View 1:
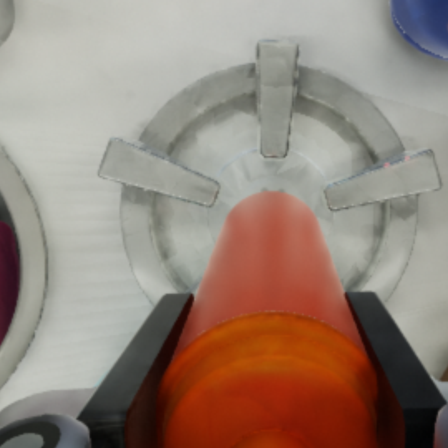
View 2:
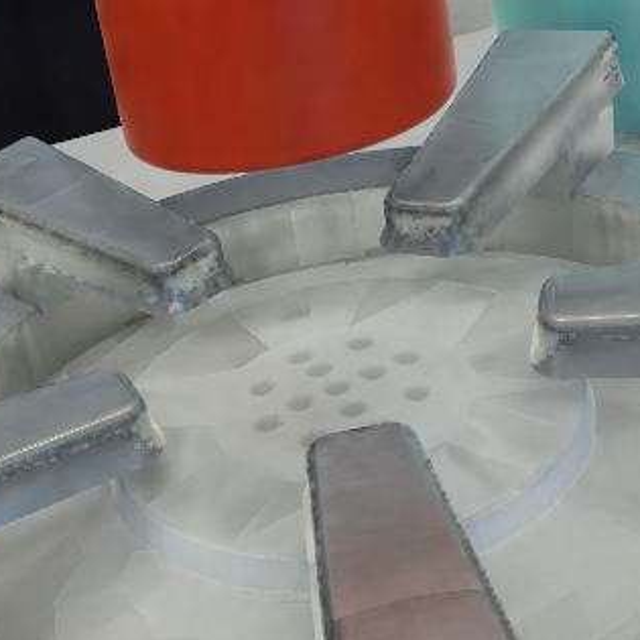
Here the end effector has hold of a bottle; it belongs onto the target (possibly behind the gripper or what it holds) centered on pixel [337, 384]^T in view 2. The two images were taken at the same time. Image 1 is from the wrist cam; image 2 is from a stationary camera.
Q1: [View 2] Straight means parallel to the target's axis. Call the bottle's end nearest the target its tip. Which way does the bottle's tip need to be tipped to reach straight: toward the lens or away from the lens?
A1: Away from the lens, by 6°.

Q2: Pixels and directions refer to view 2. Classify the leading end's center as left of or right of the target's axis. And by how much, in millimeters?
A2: 0 mm

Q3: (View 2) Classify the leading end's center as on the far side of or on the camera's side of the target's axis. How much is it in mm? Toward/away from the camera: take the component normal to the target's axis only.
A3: 5 mm to the far side

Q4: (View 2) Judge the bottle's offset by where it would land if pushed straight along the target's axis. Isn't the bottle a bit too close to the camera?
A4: No
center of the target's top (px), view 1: [271, 212]
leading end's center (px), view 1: [271, 239]
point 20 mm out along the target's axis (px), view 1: [271, 220]
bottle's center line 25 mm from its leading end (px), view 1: [271, 266]
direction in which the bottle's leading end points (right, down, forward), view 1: [-0.02, -0.13, 0.99]
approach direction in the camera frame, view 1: [-0.04, -0.02, 1.00]
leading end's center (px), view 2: [290, 116]
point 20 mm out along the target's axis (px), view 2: [312, 232]
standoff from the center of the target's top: 31 mm
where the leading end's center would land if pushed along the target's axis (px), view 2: [332, 361]
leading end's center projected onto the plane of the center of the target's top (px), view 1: [270, 224]

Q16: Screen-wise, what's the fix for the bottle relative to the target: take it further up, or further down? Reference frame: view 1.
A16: Take it further up on the screen.
